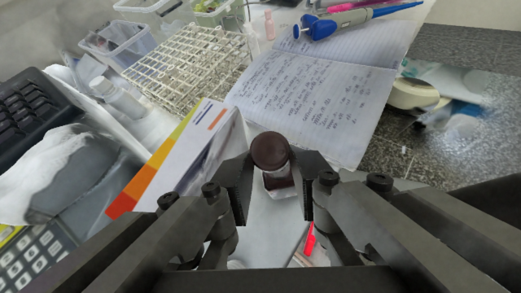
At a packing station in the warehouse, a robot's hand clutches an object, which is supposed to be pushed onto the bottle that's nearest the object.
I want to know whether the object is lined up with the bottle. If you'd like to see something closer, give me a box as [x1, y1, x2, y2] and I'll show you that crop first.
[210, 110, 310, 210]
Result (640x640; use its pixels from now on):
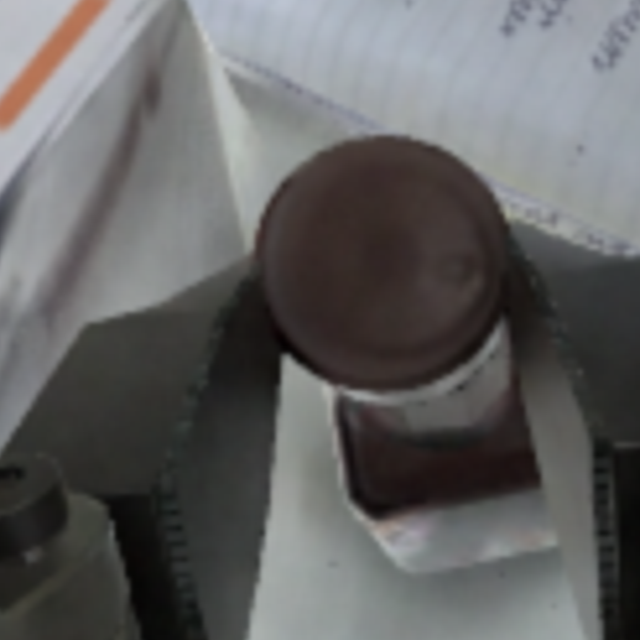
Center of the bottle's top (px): [430, 332]
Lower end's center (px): [392, 286]
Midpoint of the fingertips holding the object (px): [387, 256]
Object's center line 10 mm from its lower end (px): [386, 267]
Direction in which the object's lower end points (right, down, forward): [0.13, 0.25, 0.96]
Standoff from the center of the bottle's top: 28.4 mm
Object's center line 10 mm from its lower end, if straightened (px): [379, 246]
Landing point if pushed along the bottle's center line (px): [419, 373]
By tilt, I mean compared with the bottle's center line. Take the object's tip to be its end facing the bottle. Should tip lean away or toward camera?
toward
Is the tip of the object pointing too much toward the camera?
No
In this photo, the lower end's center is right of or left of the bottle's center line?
Left
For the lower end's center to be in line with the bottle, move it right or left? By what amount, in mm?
3.1 mm right
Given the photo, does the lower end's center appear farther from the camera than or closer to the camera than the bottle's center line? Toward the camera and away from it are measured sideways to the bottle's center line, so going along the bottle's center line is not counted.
Closer
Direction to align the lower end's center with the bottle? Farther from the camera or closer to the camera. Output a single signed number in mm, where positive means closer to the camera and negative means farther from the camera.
-5.5
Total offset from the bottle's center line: 6.3 mm
